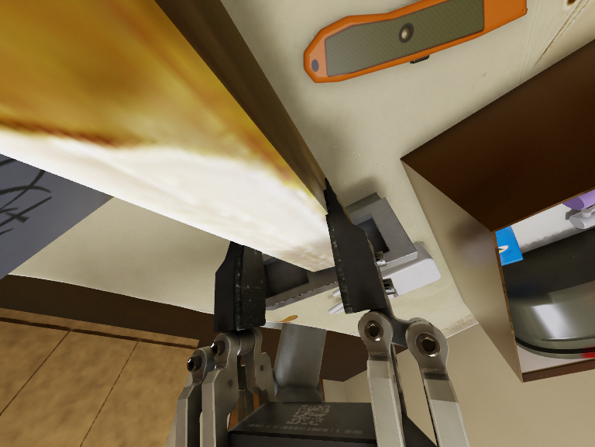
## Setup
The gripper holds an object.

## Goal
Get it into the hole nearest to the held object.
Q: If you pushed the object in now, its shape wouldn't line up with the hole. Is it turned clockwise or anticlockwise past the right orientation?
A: It's turned clockwise past it.

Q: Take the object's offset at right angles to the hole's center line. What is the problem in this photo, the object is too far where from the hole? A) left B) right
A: A

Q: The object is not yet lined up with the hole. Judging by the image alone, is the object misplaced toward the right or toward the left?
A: Toward the left

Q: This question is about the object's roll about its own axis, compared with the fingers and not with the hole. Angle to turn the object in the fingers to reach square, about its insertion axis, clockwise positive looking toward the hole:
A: +2°

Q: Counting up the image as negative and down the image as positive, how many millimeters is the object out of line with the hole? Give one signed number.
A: +2.7 mm
